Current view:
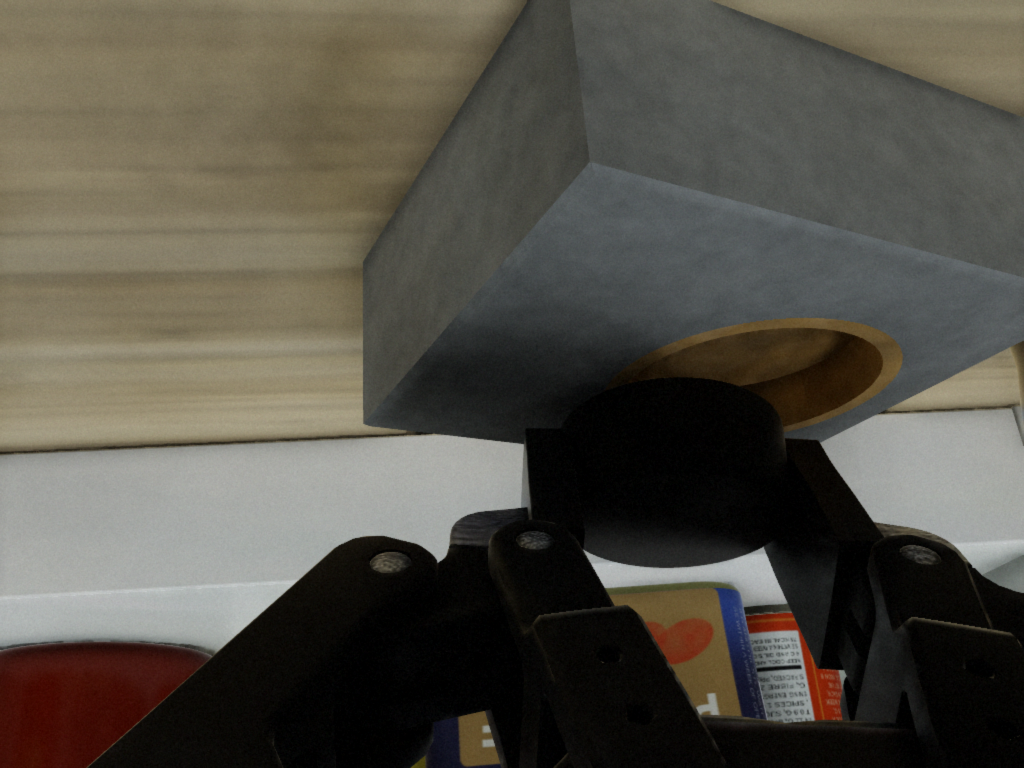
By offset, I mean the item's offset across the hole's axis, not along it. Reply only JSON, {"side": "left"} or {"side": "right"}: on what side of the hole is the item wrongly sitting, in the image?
{"side": "left"}
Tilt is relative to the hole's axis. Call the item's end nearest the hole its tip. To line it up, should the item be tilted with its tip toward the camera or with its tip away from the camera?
Tilt it 10° with its tip toward the camera.
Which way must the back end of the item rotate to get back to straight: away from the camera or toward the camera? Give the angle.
Away from the camera, 10°
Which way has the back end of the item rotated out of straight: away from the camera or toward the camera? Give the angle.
Toward the camera, 10°
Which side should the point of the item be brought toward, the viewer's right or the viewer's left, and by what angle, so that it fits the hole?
The viewer's left, 3°
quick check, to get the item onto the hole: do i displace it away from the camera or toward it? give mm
toward the camera, 4.8 mm
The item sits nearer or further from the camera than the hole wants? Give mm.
Further, 4.8 mm.
